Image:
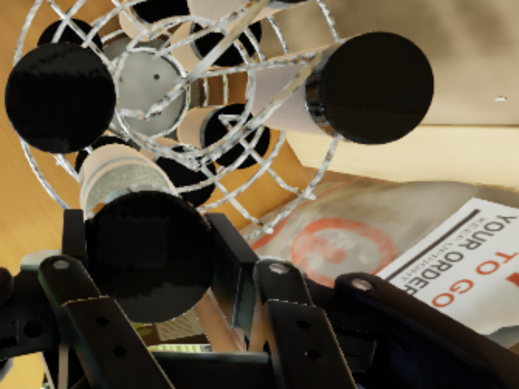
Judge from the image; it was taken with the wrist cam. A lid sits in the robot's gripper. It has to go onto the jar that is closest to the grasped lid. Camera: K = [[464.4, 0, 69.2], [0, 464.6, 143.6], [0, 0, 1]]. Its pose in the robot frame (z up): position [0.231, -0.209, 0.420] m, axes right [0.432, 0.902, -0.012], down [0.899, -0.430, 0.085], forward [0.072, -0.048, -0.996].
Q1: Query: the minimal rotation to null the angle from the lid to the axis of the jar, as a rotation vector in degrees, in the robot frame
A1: [0, 0, 0]
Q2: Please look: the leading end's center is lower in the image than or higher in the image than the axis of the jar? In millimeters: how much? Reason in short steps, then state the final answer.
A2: Leading end at (143, 247), jar at (128, 204)
Gap along the axis ≈ 41.3 mm
Pushed straight on, it lands at (129, 218)
Its miss has a component of 14.3 px down in the image
Scale that way ≈ 2.23 px/mm
Offset = 14.3 / 2.23 = 6.4 mm
Answer: lower, 6.4 mm
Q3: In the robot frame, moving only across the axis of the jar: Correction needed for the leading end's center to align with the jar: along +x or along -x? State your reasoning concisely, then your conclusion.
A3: Move right ≈ -0.4 mm, along [0.43, 0.90, 0.00]
Move down in the image ≈ -6.4 mm, along [0.90, -0.43, 0.00]
x: -0.4 × 0.43 + -6.4 × 0.9 = -5.9 mm
Answer: -x
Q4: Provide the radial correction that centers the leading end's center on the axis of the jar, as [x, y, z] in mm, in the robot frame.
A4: [-6.0, 2.4, 0.0]
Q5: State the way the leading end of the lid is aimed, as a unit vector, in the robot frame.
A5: [0.00, 0.01, -1.00]
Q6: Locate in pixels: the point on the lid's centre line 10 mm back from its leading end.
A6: (147, 256)
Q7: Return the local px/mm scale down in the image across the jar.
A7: 2.2
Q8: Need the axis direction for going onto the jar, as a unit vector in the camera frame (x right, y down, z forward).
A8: [0.01, -0.09, 1.00]
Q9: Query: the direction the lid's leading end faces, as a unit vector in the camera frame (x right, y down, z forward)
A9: [0.02, -0.08, 1.00]
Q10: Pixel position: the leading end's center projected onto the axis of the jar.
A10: (142, 229)
